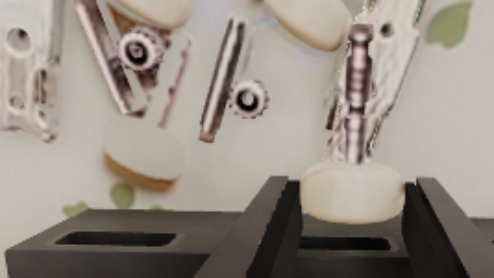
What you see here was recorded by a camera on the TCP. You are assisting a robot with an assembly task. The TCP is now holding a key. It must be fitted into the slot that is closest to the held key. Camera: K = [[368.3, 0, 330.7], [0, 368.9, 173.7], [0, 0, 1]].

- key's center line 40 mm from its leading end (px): (358, 33)
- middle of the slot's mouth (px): (336, 243)
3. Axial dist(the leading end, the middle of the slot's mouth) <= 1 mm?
no
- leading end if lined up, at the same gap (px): (337, 218)
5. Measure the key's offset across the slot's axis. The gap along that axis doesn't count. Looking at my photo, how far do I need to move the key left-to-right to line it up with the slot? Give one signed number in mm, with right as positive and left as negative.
-3.0 mm
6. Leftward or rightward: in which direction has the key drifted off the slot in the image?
Rightward
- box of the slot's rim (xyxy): [281, 235, 392, 251]
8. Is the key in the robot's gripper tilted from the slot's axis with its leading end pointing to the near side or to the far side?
far side
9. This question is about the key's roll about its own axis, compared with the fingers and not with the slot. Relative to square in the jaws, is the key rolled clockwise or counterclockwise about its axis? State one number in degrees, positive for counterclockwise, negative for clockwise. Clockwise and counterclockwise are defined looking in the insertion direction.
0.7
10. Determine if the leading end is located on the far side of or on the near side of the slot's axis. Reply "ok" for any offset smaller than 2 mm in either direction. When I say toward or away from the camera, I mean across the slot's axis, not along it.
ok
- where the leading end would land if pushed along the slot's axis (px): (349, 244)
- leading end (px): (350, 219)
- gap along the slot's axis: 6.1 mm
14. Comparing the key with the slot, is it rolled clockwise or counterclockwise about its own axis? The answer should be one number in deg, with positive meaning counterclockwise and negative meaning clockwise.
-3.0
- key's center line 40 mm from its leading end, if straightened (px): (359, 35)
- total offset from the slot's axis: 3.0 mm
